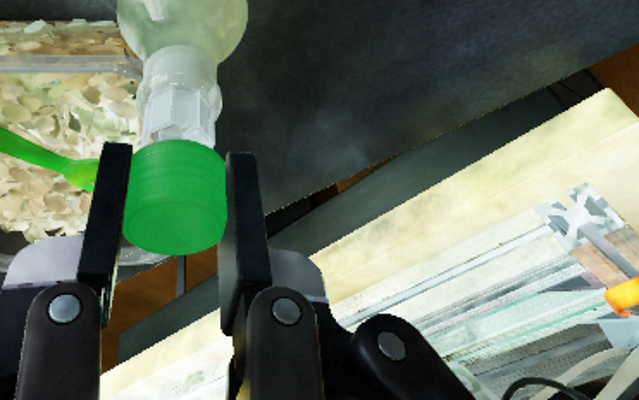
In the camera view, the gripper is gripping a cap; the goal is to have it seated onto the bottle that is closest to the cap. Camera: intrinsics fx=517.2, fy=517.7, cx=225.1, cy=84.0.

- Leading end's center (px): (176, 168)
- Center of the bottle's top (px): (177, 147)
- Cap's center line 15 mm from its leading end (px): (174, 219)
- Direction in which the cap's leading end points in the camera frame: [-0.05, -0.67, 0.74]
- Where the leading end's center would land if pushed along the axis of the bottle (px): (177, 143)

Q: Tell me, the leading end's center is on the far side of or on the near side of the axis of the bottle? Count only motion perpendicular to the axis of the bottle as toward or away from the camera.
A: Near side

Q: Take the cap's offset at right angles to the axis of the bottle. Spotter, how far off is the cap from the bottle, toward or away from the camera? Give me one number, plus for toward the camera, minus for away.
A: +1.6 mm

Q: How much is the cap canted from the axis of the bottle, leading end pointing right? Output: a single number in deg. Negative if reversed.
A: -1
